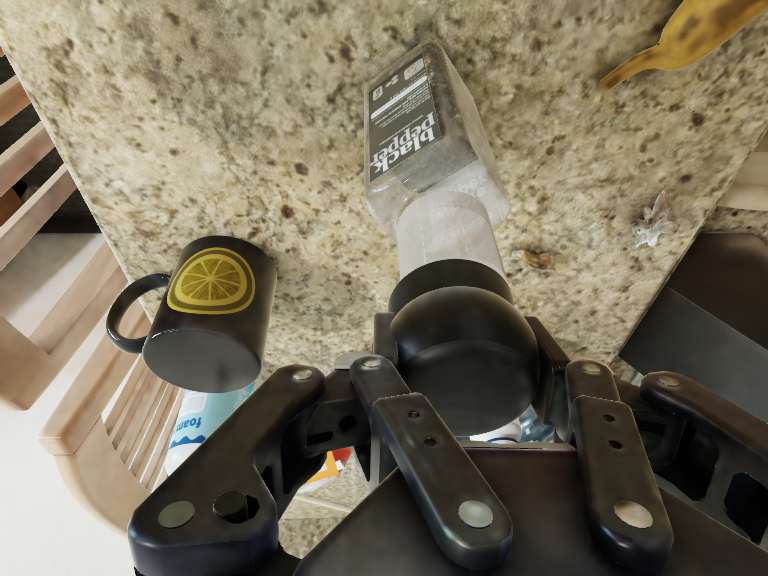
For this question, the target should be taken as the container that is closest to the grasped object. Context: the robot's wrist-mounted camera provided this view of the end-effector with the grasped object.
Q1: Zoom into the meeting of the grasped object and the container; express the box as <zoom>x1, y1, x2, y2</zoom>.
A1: <zoom>350, 220, 610, 480</zoom>
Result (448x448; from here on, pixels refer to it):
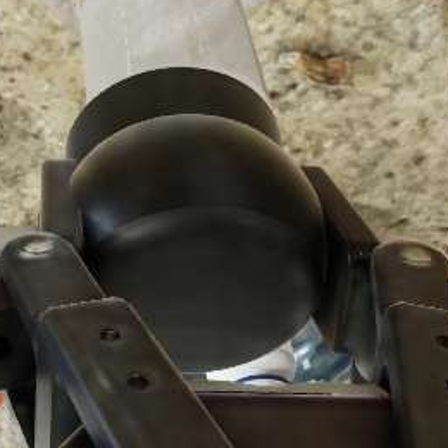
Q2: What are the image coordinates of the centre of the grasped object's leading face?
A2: (171, 153)
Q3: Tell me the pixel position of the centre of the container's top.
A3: (180, 130)
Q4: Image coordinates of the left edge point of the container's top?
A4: (89, 145)
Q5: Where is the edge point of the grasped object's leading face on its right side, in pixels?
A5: (279, 135)
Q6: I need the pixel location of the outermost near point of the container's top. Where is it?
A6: (169, 65)
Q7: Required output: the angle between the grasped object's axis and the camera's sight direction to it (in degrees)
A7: 41.5°
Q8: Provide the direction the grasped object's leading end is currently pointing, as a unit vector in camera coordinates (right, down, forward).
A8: [0.00, -0.62, 0.78]
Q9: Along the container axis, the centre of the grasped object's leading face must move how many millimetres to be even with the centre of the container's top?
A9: 6.1 mm
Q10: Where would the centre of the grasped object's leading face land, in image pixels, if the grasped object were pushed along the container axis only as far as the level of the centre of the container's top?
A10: (168, 133)
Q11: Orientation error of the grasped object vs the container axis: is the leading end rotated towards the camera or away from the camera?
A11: away
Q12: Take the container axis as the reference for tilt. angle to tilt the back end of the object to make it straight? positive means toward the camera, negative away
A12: -8.8°
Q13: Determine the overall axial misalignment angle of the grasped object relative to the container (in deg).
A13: 8.8°
